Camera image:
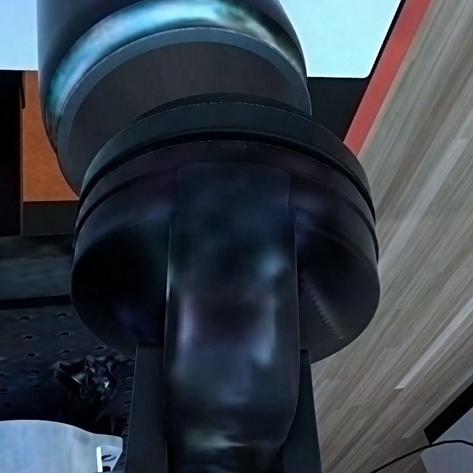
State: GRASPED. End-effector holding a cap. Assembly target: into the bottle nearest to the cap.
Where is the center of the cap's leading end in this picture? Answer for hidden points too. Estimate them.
(224, 193)
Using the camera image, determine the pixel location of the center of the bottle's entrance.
(187, 145)
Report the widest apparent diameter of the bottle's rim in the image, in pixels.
235
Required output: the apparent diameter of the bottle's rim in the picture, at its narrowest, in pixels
176
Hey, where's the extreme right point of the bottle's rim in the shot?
(300, 112)
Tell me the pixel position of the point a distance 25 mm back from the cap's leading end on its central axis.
(223, 266)
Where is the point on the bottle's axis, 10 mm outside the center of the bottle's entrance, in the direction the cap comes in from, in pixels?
(193, 167)
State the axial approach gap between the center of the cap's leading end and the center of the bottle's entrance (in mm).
22.2
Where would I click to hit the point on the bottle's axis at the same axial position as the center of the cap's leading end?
(201, 197)
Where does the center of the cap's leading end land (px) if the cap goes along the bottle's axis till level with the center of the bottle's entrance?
(209, 141)
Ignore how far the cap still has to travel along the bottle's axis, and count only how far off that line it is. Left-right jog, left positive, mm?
6.6 mm
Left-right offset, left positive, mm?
-6.6 mm
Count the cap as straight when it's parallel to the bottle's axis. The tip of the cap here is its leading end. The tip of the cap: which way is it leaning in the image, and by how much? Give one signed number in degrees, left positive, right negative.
-13°
